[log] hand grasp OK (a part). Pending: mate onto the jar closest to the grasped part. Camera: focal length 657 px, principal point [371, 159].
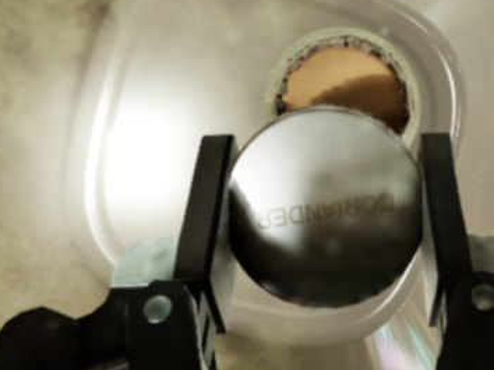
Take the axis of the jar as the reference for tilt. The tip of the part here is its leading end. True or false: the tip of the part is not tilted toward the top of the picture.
True

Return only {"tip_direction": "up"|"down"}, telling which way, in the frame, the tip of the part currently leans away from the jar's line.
{"tip_direction": "down"}

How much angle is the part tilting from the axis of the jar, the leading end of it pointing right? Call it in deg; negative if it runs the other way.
0

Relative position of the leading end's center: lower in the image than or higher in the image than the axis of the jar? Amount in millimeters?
Lower, 20 mm

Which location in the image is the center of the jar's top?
[341, 111]

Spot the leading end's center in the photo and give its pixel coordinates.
[327, 199]

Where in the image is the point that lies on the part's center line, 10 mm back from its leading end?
[325, 207]

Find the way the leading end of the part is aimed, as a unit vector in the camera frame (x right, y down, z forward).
[-0.03, -0.09, 1.00]

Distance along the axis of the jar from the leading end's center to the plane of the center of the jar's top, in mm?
Hard to tell when looking along the axis: probably 0 to 12 mm. A look from the side would help.

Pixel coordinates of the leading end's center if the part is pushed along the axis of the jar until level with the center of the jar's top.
[328, 192]

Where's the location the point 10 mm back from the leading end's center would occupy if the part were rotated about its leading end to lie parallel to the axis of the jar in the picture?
[325, 210]
